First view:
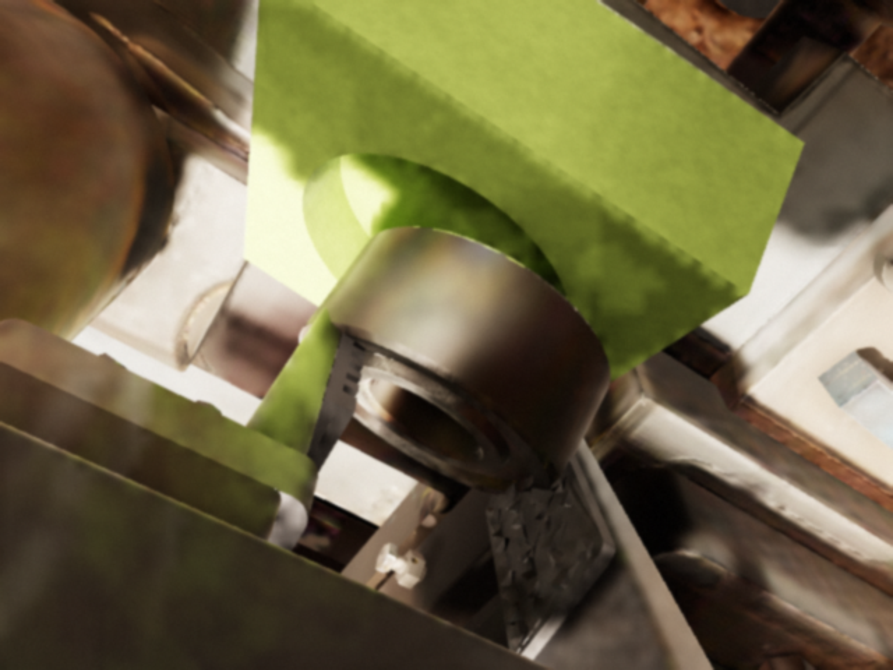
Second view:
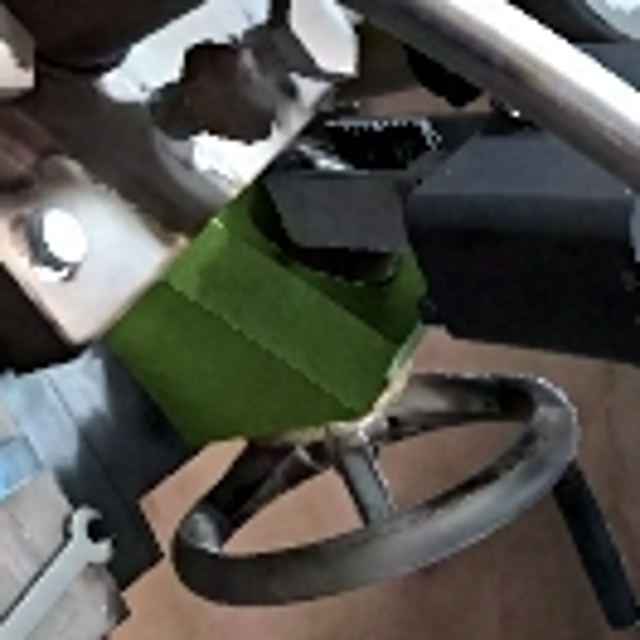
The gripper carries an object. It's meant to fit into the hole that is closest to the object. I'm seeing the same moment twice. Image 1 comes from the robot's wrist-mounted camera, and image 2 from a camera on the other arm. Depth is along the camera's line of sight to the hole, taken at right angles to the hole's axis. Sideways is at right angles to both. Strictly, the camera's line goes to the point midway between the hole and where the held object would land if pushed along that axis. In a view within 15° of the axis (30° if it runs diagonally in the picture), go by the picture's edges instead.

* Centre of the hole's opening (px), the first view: [430, 276]
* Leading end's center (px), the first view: [482, 322]
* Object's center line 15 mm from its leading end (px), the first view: [441, 388]
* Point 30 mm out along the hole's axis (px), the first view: [342, 406]
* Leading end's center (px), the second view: [319, 234]
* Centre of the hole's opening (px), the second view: [325, 225]
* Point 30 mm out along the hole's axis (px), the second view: [352, 157]
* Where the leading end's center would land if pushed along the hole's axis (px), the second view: [316, 241]
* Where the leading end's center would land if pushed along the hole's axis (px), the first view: [489, 310]
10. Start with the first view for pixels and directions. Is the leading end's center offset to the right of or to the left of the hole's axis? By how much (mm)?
Right, 12.5 mm
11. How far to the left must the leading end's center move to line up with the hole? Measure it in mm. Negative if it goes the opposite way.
12.5
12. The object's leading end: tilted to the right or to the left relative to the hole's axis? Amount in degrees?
Right, 0.7°
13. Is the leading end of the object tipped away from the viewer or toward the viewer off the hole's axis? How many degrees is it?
Toward, 4.3°
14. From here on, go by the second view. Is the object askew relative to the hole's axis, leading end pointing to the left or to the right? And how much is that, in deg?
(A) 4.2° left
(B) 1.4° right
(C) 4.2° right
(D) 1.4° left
C
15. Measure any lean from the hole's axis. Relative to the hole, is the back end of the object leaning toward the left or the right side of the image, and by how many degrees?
Toward the left side, 4.2 degrees
